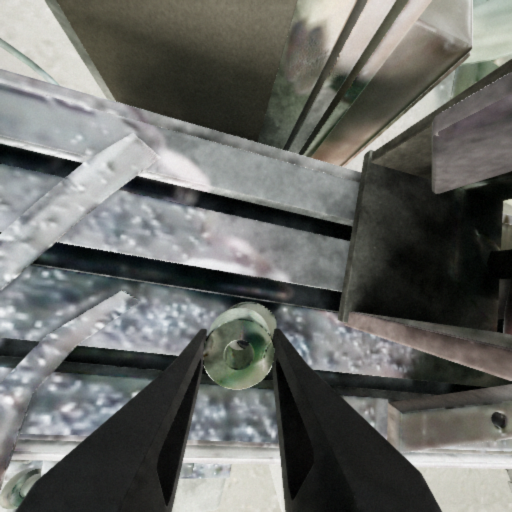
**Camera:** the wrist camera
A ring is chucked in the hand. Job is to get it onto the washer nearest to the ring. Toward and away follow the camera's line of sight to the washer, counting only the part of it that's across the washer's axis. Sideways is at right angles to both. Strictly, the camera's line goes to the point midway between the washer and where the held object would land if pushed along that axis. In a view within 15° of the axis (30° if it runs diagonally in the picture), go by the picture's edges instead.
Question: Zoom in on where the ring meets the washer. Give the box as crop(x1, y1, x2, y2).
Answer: crop(170, 280, 310, 420)
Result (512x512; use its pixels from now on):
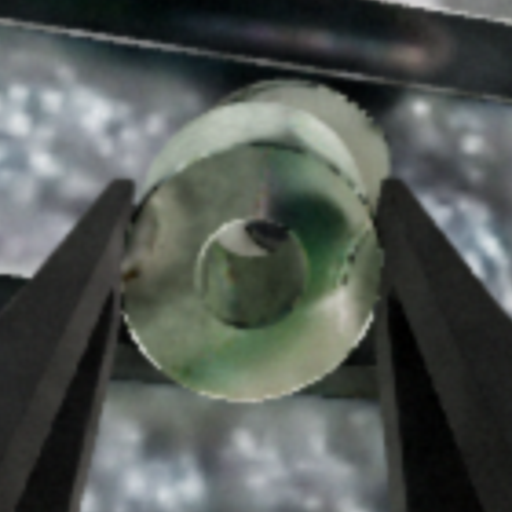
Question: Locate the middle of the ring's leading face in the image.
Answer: [253, 211]
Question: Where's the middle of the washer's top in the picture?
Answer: [289, 205]
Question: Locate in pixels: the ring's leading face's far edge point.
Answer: [296, 310]
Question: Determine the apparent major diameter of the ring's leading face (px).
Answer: 227
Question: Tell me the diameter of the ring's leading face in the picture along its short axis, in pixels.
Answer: 216
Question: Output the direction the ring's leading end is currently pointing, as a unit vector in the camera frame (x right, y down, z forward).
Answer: [-0.08, -0.04, 1.00]
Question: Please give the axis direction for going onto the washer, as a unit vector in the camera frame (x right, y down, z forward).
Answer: [-0.18, 0.10, 0.98]
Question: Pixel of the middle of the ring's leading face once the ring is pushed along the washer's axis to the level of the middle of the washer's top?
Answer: [249, 196]
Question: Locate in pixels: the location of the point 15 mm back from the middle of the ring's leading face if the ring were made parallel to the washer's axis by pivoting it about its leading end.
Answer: [262, 239]
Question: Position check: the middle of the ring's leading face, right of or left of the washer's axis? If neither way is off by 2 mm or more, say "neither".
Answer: left
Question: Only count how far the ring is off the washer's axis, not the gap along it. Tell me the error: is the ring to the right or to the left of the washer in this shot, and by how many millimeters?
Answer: To the left, 6.4 millimeters
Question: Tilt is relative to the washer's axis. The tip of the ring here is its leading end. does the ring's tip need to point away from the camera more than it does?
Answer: yes
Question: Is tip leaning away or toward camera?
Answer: toward
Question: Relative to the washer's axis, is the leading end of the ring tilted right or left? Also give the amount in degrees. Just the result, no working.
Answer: 8.7° right
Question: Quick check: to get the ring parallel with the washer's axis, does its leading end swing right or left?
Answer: left
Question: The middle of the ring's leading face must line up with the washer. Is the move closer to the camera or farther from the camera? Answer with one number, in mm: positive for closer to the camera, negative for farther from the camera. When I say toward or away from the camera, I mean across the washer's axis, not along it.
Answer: -4.8
